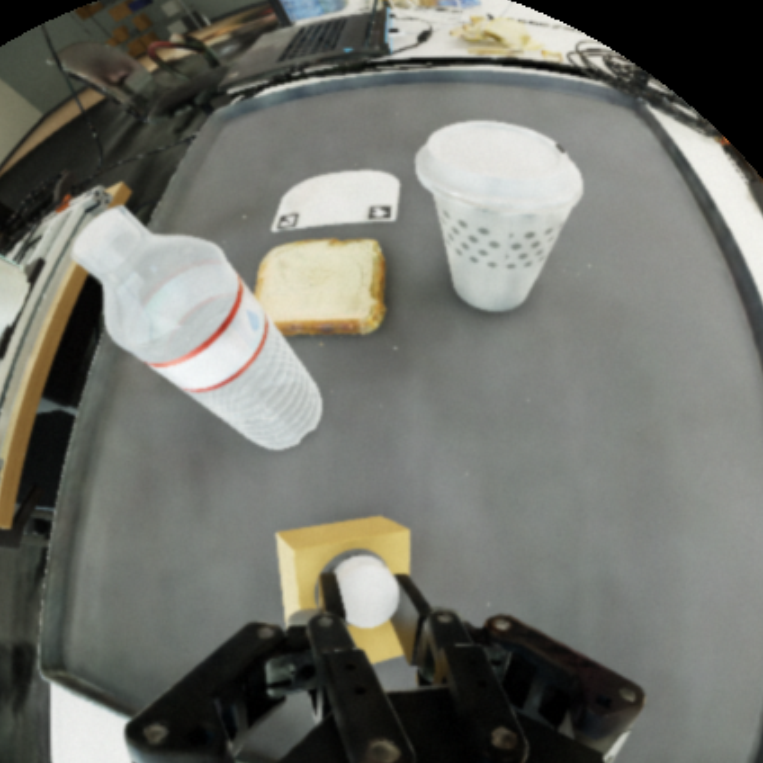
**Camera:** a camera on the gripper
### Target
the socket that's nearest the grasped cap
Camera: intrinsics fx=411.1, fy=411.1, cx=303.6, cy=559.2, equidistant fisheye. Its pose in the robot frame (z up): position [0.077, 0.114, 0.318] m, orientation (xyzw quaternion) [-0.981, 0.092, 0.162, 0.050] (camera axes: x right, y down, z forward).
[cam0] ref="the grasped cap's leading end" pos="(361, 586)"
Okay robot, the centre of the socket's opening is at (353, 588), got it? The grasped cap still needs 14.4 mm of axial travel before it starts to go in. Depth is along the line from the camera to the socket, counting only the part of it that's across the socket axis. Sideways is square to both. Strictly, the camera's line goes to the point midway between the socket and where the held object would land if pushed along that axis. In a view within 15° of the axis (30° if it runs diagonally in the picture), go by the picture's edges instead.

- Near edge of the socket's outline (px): (330, 568)
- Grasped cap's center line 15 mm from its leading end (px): (368, 597)
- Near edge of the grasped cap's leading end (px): (338, 565)
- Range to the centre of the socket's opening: 19.0 cm
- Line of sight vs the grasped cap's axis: 19 degrees
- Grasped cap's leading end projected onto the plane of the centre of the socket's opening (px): (347, 575)
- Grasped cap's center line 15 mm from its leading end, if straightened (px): (377, 600)

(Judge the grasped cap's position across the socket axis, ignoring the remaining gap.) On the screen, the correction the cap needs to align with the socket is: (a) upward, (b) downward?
(b) downward

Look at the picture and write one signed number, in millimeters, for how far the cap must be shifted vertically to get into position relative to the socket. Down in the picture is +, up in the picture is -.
+2.6 mm

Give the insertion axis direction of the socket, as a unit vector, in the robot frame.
[-0.50, 0.47, -0.73]

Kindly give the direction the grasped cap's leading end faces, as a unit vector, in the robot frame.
[-0.31, 0.33, -0.89]

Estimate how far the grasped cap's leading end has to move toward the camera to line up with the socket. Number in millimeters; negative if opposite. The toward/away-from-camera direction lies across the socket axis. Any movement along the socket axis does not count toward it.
-7.2

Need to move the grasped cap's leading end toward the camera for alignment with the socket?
No

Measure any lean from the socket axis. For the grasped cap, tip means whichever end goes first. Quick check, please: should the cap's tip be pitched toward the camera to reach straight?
Yes
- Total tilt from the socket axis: 17 degrees
